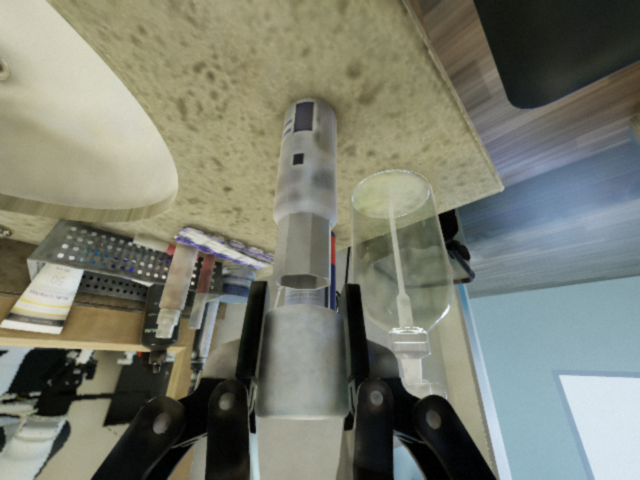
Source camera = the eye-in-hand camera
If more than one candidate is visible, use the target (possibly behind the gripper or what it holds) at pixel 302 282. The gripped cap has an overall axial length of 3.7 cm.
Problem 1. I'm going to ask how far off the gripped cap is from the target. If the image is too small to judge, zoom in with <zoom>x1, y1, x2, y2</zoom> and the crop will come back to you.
<zoom>190, 190, 410, 410</zoom>
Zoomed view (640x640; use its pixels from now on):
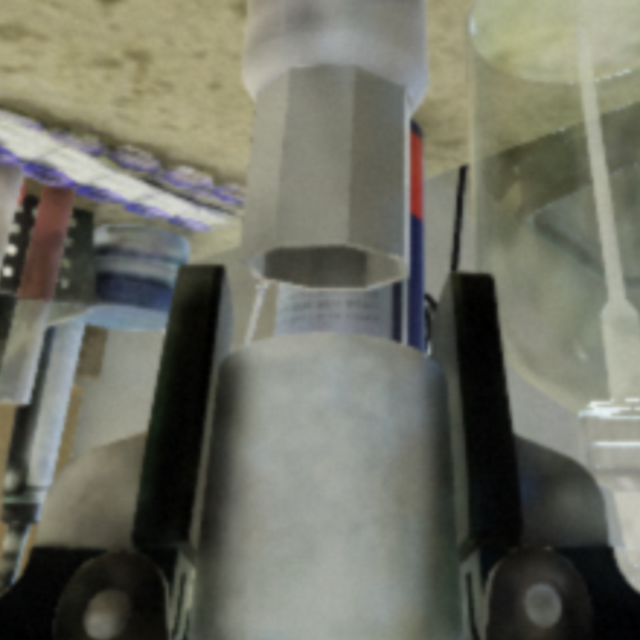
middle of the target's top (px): [326, 268]
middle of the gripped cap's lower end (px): [332, 372]
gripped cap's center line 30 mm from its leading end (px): [323, 600]
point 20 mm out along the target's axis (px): [319, 389]
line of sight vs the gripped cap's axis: 70 deg
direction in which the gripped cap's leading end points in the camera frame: [0.00, -0.79, 0.61]
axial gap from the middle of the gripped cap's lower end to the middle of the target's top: 18.4 mm
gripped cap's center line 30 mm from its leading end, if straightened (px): [320, 600]
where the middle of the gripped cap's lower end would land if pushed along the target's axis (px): [337, 258]
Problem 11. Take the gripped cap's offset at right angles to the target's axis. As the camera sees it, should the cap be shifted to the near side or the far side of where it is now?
the far side
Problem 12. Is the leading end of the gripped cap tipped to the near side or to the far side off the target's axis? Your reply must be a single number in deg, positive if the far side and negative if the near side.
+11
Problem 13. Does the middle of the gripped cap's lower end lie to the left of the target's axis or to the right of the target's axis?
right
